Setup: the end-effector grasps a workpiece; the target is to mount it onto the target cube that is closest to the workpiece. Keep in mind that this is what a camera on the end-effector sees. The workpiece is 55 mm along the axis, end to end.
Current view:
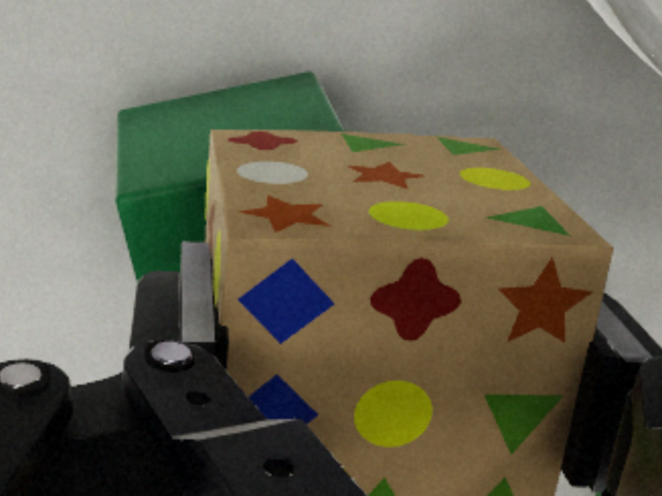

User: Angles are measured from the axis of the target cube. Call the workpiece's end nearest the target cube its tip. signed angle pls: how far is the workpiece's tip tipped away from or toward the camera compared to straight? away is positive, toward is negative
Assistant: +6°

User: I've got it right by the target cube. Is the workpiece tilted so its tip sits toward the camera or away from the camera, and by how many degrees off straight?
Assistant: Tip away from the camera, 6°

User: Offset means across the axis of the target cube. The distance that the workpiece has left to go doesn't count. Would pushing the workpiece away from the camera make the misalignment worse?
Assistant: No

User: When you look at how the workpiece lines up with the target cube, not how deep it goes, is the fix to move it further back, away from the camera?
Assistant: Yes

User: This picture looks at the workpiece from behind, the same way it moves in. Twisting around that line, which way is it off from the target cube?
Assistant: Clockwise.

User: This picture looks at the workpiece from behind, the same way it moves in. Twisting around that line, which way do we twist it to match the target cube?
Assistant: Counterclockwise.

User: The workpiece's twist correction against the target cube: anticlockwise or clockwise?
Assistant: The twist correction is anticlockwise.

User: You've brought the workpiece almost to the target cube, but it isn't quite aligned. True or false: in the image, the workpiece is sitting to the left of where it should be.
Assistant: False

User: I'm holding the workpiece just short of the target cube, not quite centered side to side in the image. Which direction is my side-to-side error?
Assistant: Rightward.

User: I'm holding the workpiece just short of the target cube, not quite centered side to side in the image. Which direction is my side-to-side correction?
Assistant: Leftward.
